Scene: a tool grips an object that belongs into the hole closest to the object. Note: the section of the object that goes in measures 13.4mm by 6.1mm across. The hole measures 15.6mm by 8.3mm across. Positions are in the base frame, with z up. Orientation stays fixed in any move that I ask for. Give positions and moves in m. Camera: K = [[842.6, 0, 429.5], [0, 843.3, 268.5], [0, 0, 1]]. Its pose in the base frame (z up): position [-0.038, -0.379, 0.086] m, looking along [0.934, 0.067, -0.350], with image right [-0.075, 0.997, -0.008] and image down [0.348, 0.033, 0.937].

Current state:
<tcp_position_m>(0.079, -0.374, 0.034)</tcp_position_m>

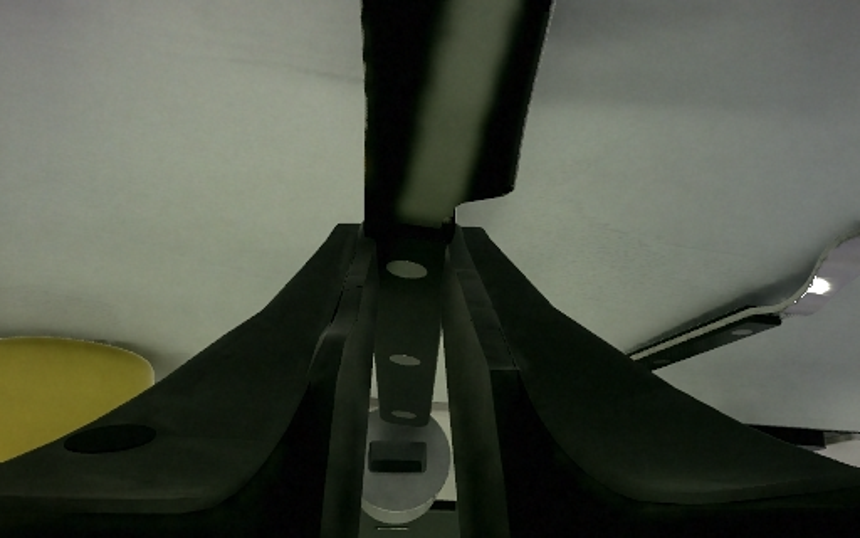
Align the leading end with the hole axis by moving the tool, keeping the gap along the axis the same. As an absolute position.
(0.079, -0.376, 0.045)
